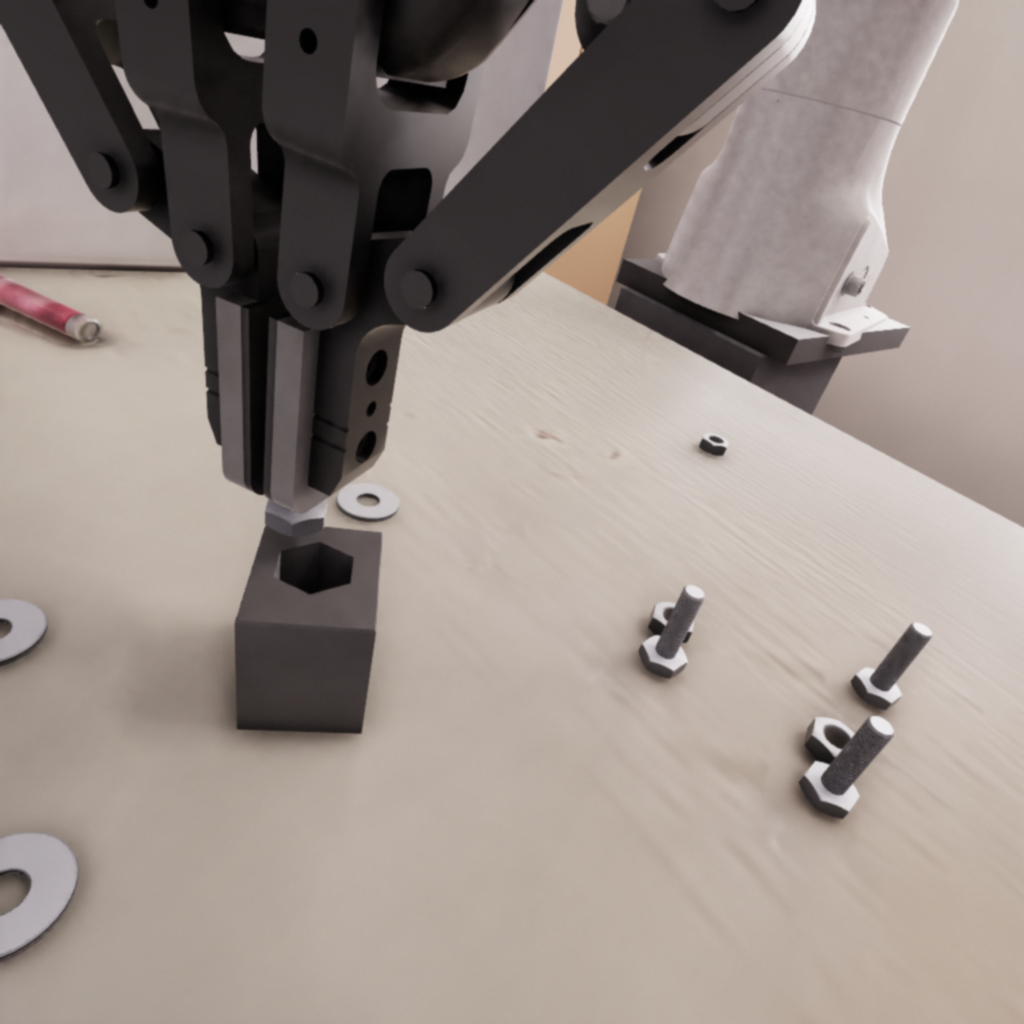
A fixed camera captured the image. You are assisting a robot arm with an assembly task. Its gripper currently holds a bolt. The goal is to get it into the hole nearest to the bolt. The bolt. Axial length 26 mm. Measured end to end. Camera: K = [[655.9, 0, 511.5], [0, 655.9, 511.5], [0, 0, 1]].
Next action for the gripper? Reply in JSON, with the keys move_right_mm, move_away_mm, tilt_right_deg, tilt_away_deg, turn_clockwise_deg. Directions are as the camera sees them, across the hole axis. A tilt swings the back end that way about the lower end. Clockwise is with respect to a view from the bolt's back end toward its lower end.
{"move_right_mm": 4.3, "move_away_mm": -6.5, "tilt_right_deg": 0, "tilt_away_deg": 1, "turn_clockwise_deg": 0}
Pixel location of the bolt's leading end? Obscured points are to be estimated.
[296, 519]
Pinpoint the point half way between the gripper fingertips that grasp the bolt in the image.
[296, 449]
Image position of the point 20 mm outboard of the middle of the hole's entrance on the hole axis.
[320, 488]
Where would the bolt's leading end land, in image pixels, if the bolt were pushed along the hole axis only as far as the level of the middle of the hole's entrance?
[295, 546]
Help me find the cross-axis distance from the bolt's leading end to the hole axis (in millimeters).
8
